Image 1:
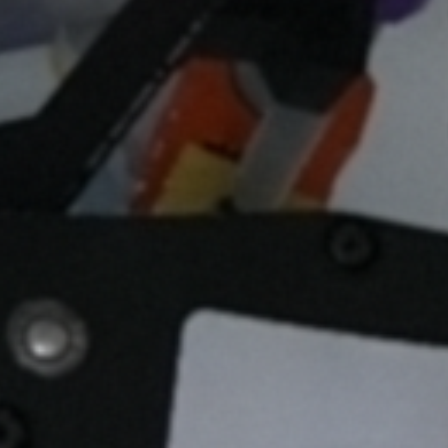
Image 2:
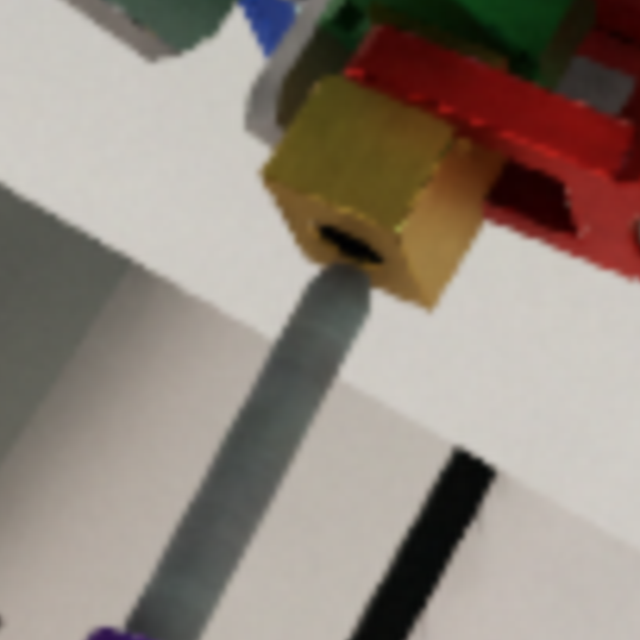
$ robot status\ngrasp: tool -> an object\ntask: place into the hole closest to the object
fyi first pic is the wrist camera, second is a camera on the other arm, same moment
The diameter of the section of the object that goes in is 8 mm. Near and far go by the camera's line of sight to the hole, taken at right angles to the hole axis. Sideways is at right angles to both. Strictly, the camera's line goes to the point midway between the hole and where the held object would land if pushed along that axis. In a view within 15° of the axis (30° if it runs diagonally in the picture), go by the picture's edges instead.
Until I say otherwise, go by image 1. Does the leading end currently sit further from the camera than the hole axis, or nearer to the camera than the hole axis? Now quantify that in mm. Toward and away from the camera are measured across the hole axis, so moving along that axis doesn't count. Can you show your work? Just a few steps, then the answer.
Image 1: leading end at x=249, y=201, hole at x=240, y=220
Image 2: leading end at x=352, y=271, hole at x=348, y=246
Let g be the gap along the axis, d the offset away from image 1's camera, and s the offset to the right in image 1
s ≈ -0.3 mm
In image 1 it looks 3.2 mm out along the axis: 0.52 g + 0.85 d = 3.2
In image 2 it looks 2.5 mm out along the axis: 0.95 g - 0.07 d + 0.3 s = 2.5
Solving: g = 2.9 mm, d = 2.0 mm
=> Further, 2.0 mm
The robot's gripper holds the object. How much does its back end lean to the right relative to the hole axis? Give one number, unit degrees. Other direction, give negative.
-2
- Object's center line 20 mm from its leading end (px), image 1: x=290, y=129
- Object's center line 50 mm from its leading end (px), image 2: x=162, y=633
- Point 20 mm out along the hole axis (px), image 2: x=267, y=380
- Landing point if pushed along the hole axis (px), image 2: x=363, y=252
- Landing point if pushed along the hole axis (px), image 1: x=244, y=210
